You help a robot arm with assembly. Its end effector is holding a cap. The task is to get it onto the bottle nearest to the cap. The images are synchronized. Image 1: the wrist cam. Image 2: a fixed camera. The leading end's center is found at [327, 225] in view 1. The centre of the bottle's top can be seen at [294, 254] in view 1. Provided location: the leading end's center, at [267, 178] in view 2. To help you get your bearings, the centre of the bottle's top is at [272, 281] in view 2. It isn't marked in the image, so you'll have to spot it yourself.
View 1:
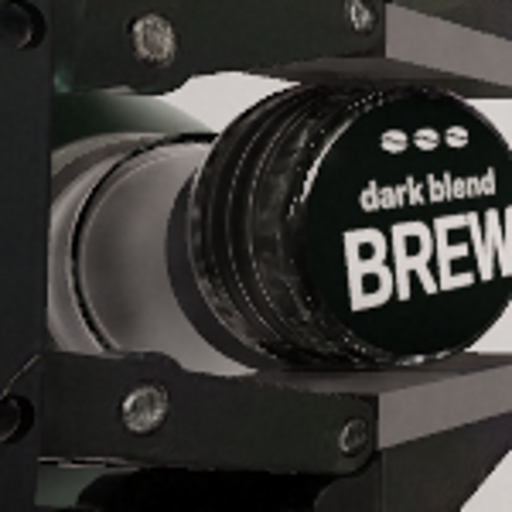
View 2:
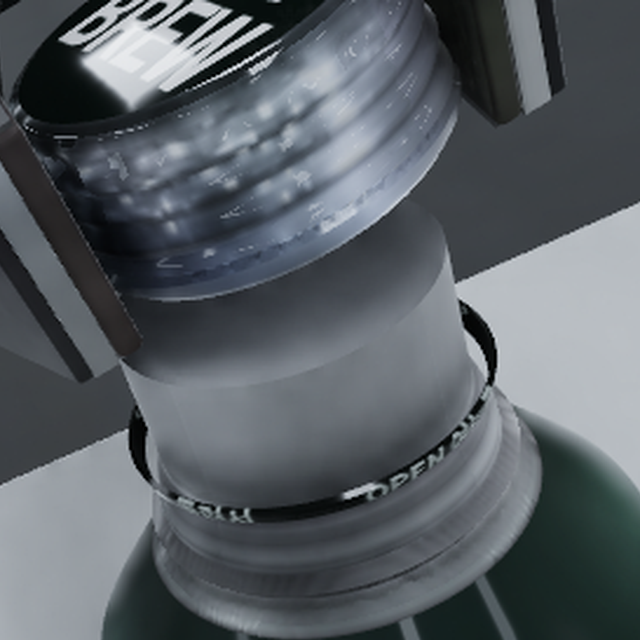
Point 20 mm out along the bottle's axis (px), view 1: [405, 235]
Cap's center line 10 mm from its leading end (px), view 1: [384, 225]
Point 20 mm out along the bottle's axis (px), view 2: [215, 90]
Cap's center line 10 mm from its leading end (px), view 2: [225, 85]
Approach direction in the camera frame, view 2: [0.31, 0.71, 0.63]
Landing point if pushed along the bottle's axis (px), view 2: [291, 261]
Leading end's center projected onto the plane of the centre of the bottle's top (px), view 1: [277, 234]
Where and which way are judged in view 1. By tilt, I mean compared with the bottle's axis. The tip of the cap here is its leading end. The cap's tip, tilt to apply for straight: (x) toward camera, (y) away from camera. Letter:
x
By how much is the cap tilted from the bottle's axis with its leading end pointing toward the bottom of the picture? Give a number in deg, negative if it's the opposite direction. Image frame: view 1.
-8
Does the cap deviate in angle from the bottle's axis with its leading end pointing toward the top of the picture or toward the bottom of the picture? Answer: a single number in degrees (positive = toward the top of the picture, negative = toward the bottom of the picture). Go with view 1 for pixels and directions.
8
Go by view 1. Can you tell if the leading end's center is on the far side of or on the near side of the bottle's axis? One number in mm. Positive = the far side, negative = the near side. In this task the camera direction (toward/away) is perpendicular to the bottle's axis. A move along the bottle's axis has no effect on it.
-1.7
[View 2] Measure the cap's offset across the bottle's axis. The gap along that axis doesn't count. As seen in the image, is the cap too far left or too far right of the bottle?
Too far right
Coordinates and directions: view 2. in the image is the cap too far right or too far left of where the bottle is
too far right
